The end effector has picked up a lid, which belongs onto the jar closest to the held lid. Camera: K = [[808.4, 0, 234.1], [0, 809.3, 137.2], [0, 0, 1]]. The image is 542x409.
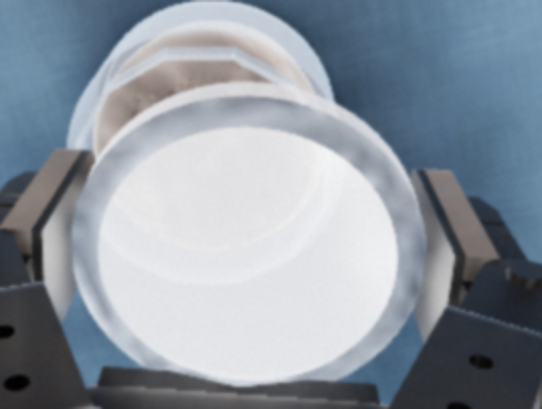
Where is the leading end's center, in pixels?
[247, 241]
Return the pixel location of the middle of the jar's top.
[203, 175]
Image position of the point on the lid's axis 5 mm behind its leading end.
[246, 257]
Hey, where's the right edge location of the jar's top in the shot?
[333, 192]
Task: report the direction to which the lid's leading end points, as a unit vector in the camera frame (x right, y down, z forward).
[0.05, -0.42, 0.91]
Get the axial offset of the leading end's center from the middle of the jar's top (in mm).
26.4 mm
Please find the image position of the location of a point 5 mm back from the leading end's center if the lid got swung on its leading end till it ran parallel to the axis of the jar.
[246, 256]
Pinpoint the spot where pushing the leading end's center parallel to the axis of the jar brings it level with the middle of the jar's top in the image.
[251, 178]
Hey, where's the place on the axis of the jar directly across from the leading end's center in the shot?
[191, 238]
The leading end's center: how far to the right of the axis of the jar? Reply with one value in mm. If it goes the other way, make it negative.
10.2
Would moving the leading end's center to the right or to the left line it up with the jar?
Left
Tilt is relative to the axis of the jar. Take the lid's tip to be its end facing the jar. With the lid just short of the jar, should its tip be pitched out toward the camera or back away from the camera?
Back away from the camera
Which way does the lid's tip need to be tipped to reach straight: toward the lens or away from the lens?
Away from the lens, by 2°.
